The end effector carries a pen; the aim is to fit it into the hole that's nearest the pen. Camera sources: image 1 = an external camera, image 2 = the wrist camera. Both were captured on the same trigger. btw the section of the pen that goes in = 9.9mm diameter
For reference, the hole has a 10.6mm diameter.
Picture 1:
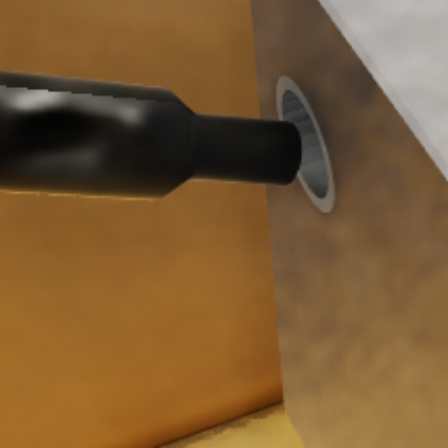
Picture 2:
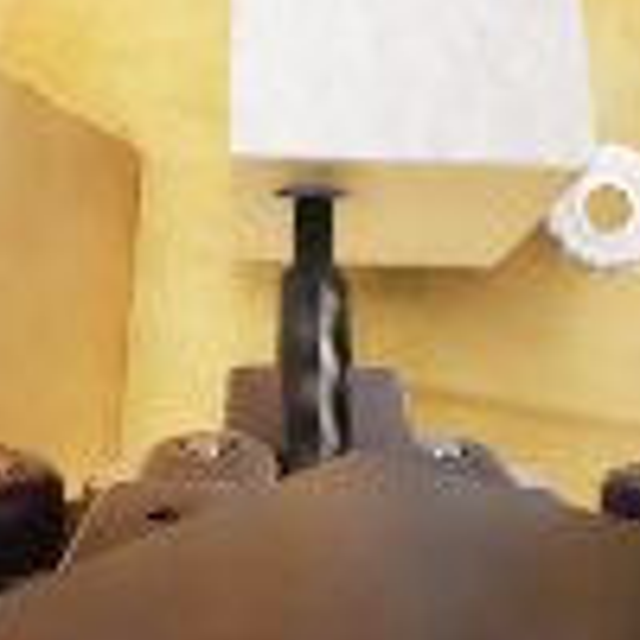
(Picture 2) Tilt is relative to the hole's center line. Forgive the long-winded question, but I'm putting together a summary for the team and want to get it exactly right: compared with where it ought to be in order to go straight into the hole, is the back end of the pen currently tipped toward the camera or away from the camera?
Toward
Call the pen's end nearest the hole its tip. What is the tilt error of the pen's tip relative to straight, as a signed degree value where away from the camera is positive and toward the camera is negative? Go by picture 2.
+27°
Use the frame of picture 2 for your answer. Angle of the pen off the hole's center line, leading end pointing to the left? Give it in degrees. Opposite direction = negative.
0
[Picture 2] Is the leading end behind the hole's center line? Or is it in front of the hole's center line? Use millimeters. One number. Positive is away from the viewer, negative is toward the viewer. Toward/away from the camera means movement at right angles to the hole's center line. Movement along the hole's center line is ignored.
0
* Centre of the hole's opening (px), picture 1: (304, 144)
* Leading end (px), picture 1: (284, 153)
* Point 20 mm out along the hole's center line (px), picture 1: (96, 213)
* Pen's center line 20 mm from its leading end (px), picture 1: (83, 137)
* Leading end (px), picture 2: (312, 208)
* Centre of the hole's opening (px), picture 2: (312, 193)
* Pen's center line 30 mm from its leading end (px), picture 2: (314, 405)
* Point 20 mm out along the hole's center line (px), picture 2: (314, 343)
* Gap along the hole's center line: 2 mm
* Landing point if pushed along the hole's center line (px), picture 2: (312, 193)
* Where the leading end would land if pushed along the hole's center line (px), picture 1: (304, 147)
